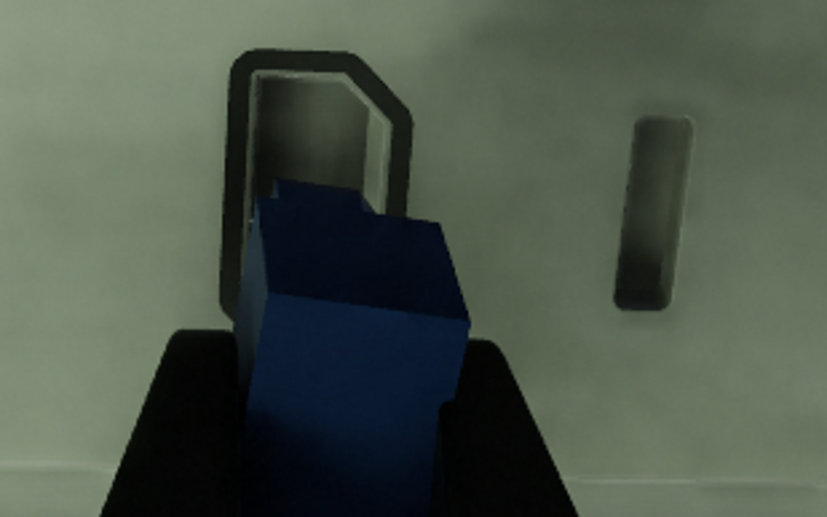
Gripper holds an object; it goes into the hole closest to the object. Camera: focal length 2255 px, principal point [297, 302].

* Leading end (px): [310, 295]
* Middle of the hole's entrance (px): [316, 192]
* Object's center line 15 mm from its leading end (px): [324, 386]
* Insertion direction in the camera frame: [-0.06, -0.40, 0.91]
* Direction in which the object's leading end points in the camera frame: [-0.06, -0.40, 0.92]
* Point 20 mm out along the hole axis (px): [335, 294]
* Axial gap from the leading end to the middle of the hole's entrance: 19 mm
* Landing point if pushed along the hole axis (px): [294, 198]
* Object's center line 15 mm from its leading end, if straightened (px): [325, 388]
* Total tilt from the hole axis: 1°
